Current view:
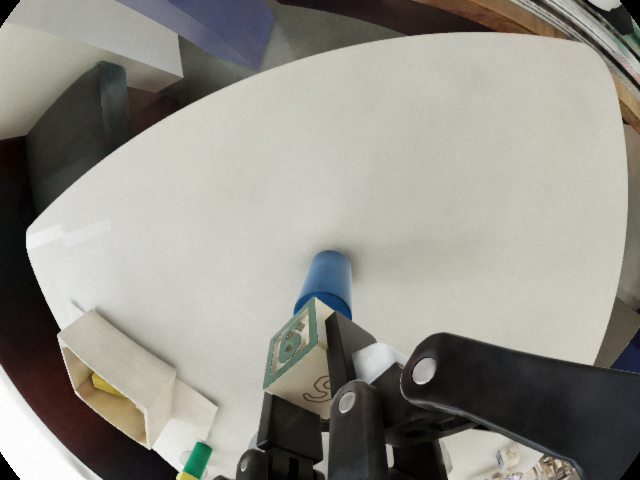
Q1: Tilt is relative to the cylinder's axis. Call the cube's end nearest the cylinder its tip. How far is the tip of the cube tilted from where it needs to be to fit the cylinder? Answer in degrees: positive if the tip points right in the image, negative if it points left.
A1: -9°
